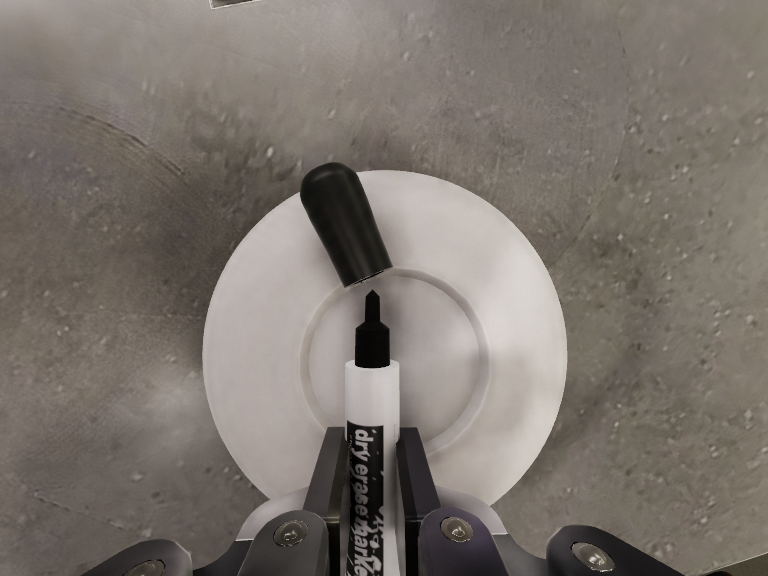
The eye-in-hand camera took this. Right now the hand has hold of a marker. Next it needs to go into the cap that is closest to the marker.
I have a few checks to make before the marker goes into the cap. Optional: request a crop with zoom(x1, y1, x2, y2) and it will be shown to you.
zoom(270, 240, 450, 420)
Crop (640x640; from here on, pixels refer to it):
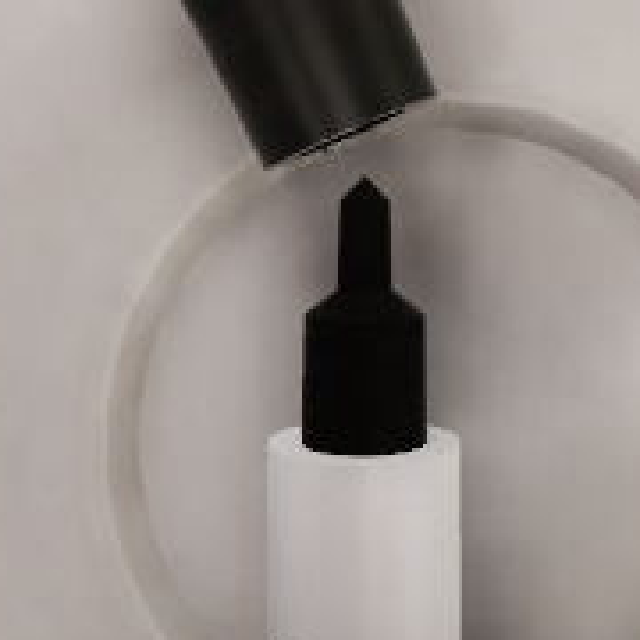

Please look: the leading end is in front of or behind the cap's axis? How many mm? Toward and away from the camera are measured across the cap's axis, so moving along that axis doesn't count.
Can't tell exactly from this view: probably between 17.0 mm in front and 9.0 mm behind. A closer look or another angle would help.
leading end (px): [364, 174]
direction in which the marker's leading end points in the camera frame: [0.00, -1.00, 0.00]
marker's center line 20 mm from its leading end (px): [364, 427]
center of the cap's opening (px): [351, 133]
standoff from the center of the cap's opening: 3.8 mm

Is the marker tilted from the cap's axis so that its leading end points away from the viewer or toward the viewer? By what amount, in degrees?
1 degree toward
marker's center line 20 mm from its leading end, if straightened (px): [467, 406]
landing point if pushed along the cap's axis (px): [345, 130]

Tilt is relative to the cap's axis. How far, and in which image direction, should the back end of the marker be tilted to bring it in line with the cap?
24° to the right

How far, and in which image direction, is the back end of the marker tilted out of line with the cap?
24° to the left
